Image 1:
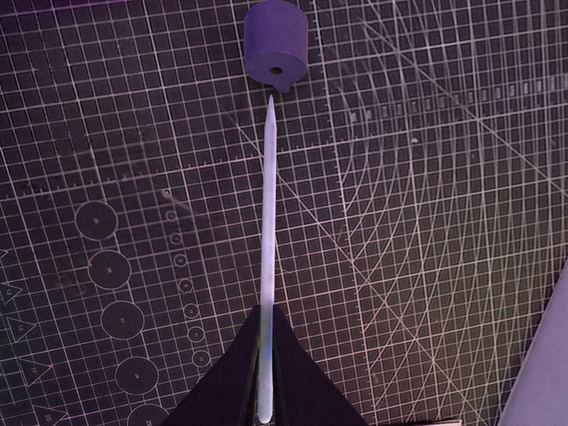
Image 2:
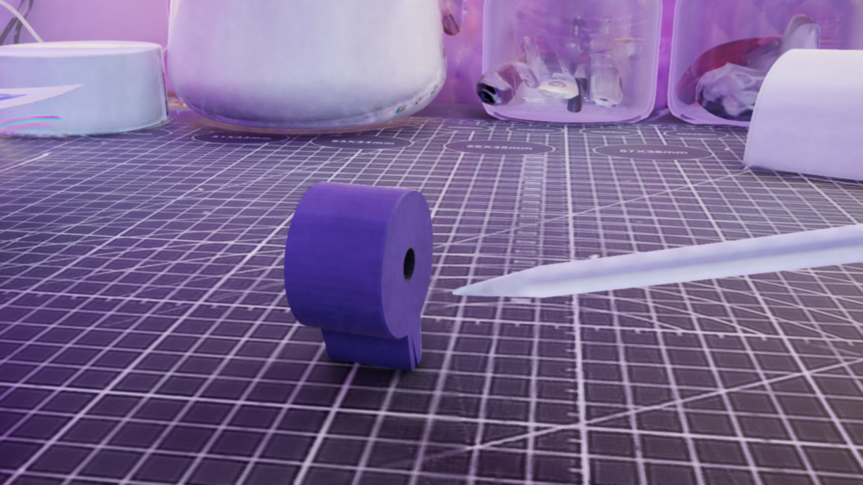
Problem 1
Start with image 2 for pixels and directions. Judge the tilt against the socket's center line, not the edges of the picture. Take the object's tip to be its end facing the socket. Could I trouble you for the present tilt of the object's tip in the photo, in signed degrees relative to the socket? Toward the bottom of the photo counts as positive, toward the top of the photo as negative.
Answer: +13°

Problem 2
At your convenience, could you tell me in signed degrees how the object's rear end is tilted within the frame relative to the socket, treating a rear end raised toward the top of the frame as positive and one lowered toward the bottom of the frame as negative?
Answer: +13°

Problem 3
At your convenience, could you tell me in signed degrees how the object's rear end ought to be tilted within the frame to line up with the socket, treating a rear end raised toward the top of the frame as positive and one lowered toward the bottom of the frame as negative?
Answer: -13°

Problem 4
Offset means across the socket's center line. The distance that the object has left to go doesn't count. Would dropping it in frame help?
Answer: No

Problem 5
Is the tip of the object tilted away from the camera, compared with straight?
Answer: Yes

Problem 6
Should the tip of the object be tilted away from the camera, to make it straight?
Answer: No

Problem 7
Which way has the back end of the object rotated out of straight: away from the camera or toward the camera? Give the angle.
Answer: Toward the camera, 6°
